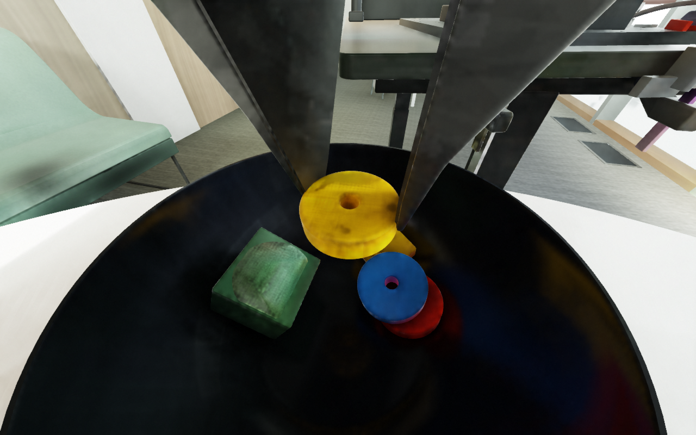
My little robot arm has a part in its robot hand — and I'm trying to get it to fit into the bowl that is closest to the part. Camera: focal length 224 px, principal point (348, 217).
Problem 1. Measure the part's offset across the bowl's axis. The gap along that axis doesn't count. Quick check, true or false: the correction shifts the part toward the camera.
True
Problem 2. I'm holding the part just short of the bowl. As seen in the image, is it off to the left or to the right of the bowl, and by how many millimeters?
To the right, 4 mm
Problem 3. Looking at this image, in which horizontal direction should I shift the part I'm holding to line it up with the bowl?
To the left.
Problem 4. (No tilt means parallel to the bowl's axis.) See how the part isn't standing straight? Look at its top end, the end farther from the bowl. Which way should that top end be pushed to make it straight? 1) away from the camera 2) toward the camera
1
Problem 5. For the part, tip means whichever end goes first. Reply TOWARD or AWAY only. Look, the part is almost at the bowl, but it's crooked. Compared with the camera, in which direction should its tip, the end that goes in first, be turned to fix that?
TOWARD
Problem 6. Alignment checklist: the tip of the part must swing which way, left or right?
left
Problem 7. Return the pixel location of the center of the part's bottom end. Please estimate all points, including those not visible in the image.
(350, 219)
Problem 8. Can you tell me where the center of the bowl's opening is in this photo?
(340, 244)
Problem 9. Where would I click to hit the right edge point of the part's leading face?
(397, 218)
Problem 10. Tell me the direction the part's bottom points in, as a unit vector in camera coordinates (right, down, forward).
[0.03, 0.65, 0.76]
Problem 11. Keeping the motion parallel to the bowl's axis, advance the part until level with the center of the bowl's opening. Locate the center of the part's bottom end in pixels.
(350, 226)
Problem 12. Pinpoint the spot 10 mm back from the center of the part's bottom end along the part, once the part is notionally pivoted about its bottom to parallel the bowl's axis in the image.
(350, 199)
